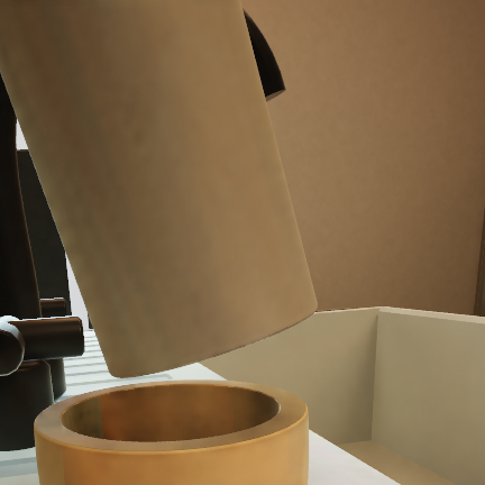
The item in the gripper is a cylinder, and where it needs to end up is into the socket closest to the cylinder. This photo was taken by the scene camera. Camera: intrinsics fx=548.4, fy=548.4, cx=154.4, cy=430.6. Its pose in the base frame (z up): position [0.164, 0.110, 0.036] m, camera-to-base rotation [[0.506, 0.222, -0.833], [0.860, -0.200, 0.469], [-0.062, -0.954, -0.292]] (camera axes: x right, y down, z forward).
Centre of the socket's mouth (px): [169, 407]
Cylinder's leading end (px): [211, 341]
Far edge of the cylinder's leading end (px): [207, 330]
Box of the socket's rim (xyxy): [60, 383, 278, 440]
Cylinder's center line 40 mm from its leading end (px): [112, 22]
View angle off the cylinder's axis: 83°
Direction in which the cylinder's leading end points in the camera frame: [0.32, 0.91, 0.25]
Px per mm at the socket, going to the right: 6.6
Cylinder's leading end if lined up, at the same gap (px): [165, 340]
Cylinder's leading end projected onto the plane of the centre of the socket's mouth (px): [213, 412]
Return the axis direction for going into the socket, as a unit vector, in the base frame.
[0.00, 0.00, -1.00]
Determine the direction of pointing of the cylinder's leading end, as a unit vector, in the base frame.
[0.16, 0.21, -0.96]
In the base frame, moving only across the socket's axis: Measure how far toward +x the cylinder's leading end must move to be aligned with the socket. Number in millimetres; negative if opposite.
-7.1
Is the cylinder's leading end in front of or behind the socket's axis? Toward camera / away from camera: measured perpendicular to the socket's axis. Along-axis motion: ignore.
In front
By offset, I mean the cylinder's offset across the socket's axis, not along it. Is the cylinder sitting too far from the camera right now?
No
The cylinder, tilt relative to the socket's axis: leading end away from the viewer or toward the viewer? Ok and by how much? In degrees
Toward, 1°
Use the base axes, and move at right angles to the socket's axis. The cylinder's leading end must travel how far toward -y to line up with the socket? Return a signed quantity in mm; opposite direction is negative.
3.0
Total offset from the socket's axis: 7.7 mm
